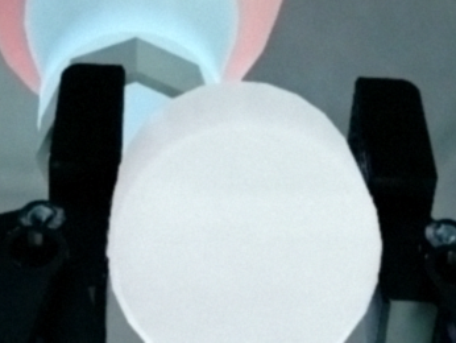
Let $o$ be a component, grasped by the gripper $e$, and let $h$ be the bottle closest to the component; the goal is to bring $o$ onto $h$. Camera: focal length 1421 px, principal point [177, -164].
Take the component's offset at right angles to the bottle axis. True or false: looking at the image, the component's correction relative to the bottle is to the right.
False
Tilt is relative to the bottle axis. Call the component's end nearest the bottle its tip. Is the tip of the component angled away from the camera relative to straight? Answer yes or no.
yes
